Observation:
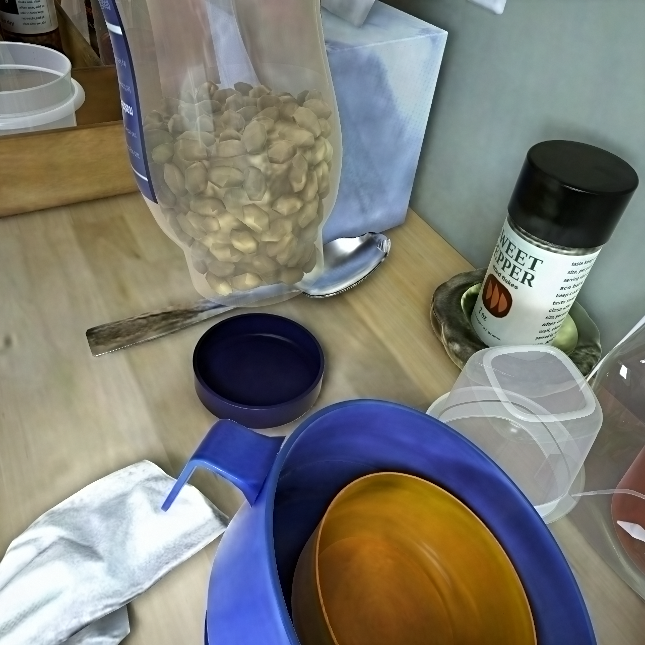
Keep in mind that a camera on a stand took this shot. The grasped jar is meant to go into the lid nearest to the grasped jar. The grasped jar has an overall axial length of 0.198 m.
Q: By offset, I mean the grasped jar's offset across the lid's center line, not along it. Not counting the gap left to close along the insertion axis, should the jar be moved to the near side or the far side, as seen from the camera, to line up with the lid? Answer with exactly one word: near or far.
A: near
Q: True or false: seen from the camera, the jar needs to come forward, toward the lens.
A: True
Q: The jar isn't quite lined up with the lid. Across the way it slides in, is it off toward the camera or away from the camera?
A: away
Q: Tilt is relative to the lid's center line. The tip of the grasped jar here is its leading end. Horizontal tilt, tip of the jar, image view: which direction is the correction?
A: Left
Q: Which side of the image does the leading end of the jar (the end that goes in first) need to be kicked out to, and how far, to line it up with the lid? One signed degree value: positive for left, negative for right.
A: 9°
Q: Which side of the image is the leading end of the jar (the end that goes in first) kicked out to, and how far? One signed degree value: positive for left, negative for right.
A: -9°
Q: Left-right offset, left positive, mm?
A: 3 mm
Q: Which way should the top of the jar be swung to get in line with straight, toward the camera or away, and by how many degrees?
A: Toward the camera, 6°
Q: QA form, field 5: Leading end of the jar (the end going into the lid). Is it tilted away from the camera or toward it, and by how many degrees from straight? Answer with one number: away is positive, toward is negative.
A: -6°
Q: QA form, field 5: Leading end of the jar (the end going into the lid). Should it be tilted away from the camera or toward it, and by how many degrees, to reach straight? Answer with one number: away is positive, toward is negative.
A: 6°
